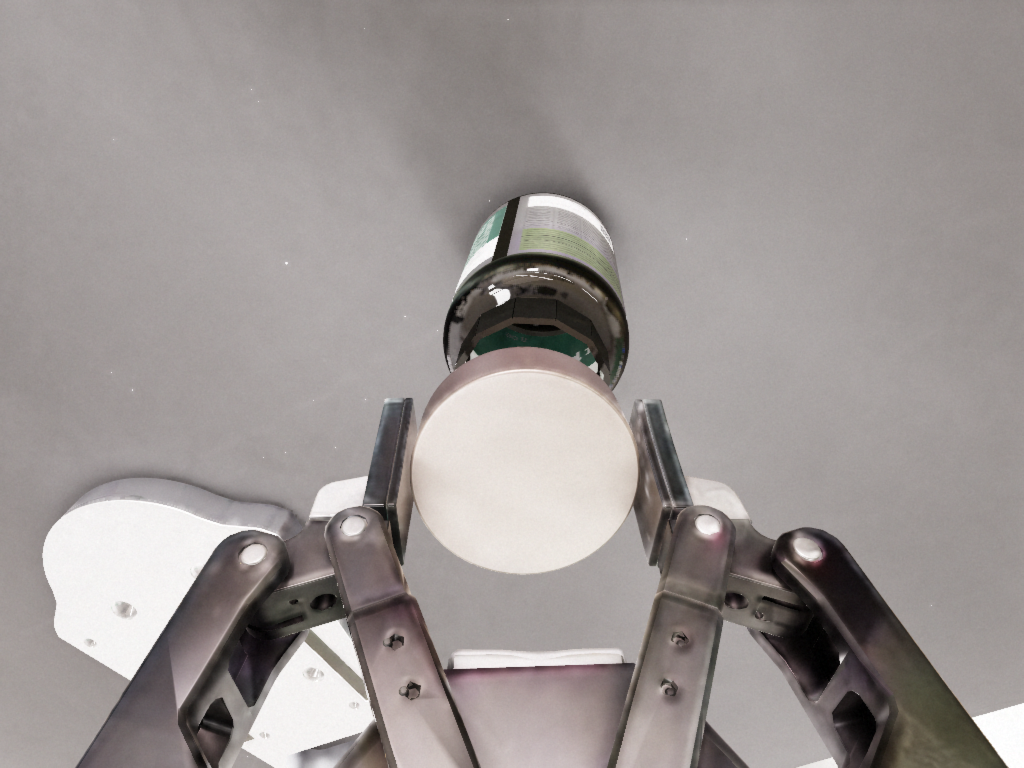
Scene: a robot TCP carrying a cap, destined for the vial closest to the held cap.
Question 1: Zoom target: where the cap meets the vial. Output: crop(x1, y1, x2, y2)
crop(310, 230, 720, 640)
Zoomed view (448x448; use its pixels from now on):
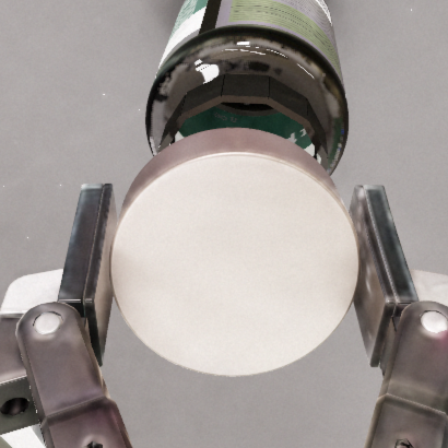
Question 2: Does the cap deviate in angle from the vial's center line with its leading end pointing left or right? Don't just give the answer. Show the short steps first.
Leading end at (232, 235)
10 mm back along its center line: (233, 254)
If it were straight, that would be at (229, 261)
The difference has a component of 3.4 px right
At about 4.42 px/mm, that's 3.4 / 4.42 = 0.8 mm
Its back end leans asin(0.8 / 10) = 5° that way, so its leading end points left
Final answer: left
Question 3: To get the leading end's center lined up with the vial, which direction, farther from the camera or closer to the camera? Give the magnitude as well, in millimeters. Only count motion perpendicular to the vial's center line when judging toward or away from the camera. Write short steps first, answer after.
Leading end at (232, 235), vial at (242, 172)
Gap along the axis ≈ 32.8 mm
Pushed straight on, it lands at (239, 166)
Its miss has a component of 5.6 px closer to the camera
Scale that way ≈ 3.1 px/mm
Offset = 5.6 / 3.1 = 1.8 mm
Final answer: 1.8 mm farther
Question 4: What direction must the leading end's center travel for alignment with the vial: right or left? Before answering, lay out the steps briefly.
Leading end at (232, 235), vial at (242, 172)
Gap along the axis ≈ 32.8 mm
Pushed straight on, it lands at (239, 166)
Its miss has a component of 3.5 px left
Scale that way ≈ 3.6 px/mm
Offset = 3.5 / 3.6 = 1.0 mm
Final answer: right
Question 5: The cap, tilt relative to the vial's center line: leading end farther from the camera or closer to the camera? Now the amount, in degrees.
10° farther
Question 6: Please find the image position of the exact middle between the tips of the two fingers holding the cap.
(231, 203)
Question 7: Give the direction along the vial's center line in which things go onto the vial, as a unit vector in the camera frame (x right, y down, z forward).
[0.07, -0.50, 0.86]
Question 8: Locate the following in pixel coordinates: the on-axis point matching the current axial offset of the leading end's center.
(235, 242)
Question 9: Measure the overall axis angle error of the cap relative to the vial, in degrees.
11
